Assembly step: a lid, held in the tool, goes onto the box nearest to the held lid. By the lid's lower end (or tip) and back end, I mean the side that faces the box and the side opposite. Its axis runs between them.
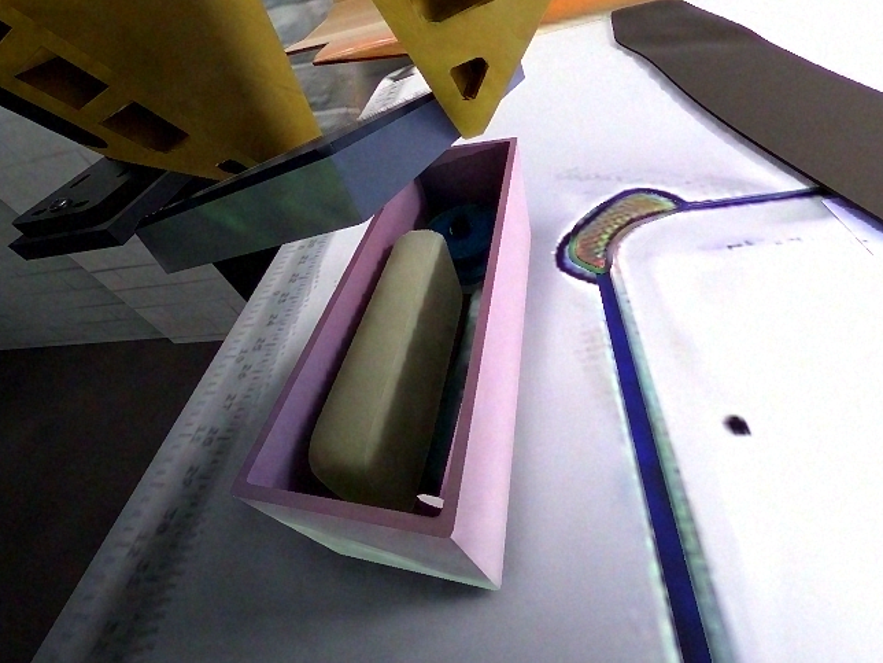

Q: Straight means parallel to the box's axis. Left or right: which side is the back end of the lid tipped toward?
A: Left
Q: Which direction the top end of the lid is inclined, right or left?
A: It is inclined to the left.
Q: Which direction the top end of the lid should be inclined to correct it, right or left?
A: It should be inclined to the right.
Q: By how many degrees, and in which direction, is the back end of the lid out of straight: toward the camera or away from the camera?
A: 17°, away from the camera
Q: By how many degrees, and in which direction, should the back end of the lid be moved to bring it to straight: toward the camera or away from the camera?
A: 17°, toward the camera
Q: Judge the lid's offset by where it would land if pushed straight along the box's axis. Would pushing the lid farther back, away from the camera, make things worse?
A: Yes
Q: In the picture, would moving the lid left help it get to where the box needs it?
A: Yes
